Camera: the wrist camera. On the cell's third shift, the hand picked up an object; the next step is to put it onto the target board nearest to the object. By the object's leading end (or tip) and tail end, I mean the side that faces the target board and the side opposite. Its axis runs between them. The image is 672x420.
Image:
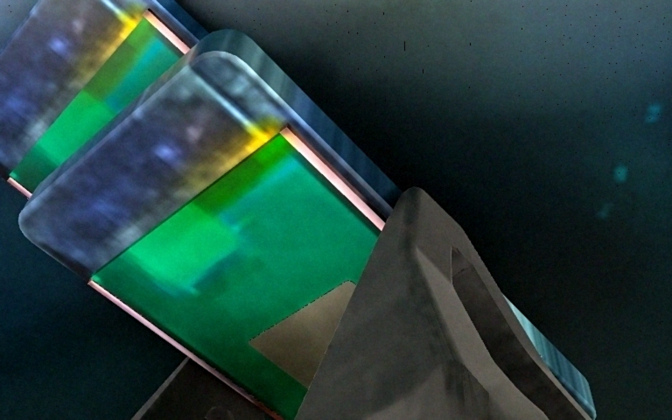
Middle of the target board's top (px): (224, 228)
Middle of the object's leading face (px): (333, 288)
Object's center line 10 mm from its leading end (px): (330, 324)
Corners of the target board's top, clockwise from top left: (146, 8), (441, 276), (285, 399), (2, 179)
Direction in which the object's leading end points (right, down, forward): [0.06, -0.61, 0.79]
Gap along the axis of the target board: 14.9 mm
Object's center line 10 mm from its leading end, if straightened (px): (330, 316)
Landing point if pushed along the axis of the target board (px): (338, 252)

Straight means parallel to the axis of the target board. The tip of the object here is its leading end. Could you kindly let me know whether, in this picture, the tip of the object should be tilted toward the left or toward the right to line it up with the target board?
The tip should be tilted toward the right.

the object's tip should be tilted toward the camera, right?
no

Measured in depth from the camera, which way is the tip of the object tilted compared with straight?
Toward the camera

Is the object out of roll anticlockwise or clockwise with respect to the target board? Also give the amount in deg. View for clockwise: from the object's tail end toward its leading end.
Clockwise, 5.3°

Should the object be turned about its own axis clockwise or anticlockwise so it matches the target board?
Anticlockwise

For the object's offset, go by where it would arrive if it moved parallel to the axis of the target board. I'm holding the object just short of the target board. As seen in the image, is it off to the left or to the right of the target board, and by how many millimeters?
To the right, 25.7 mm

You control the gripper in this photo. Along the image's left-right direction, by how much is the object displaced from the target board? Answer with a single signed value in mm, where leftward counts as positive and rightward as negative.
-25.7 mm
